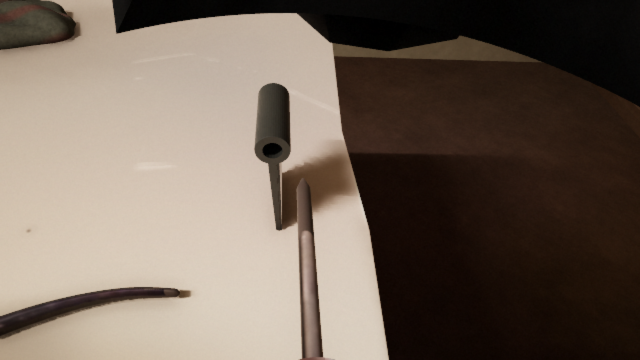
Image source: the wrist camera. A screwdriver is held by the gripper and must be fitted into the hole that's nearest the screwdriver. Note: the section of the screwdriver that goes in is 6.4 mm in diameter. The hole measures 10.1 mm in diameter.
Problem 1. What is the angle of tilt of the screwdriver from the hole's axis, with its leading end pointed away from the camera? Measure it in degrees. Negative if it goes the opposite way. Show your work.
Leading end at (303, 179)
50 mm back along its center line: (307, 256)
If it were straight, that would be at (307, 268)
The difference has a component of 11.0 px towards the camera
At about 1.51 px/mm, that's 11.0 / 1.51 = 7.3 mm
Its rear end leans asin(7.3 / 50) = 8° that way, so its leading end points away from the camera
Answer: 8

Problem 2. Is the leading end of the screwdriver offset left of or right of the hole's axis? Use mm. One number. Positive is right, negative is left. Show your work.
Leading end at (303, 179), hole at (272, 150)
Gap along the axis ≈ 19.7 mm
Pushed straight in, it lands at (301, 152)
Its miss has a component of 29.0 px right
Scale that way ≈ 1.98 px/mm
Offset = 29.0 / 1.98 = 14.6 mm
Answer: 14.6
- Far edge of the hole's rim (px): (272, 158)
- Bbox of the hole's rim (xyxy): [262, 142, 282, 158]
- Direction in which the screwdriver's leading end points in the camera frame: [-0.06, -0.59, 0.81]
